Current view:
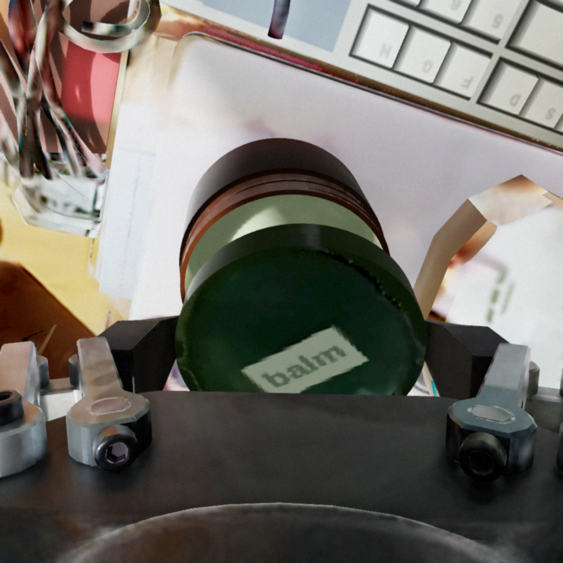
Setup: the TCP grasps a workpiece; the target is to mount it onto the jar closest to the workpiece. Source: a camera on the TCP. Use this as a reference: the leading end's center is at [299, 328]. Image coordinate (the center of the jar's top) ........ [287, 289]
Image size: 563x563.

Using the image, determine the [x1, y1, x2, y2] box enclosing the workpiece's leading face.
[182, 223, 417, 410]

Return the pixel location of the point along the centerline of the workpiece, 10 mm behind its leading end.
[300, 347]

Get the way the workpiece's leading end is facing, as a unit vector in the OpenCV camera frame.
[0.01, -0.54, 0.84]

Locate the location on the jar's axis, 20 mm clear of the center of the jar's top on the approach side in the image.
[293, 324]

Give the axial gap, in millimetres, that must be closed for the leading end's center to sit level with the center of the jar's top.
6 mm

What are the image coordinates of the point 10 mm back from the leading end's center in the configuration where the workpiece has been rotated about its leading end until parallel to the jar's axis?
[302, 347]

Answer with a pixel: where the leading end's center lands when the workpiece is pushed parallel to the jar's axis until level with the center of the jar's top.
[297, 317]

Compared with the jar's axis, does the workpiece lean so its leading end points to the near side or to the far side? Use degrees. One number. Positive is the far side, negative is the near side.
0.9

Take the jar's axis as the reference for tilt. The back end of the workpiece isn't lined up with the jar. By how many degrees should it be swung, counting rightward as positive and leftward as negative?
+5.0°

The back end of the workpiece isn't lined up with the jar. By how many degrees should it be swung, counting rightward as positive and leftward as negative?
+5.0°

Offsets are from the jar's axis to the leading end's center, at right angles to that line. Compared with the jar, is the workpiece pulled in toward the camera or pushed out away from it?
Pushed out
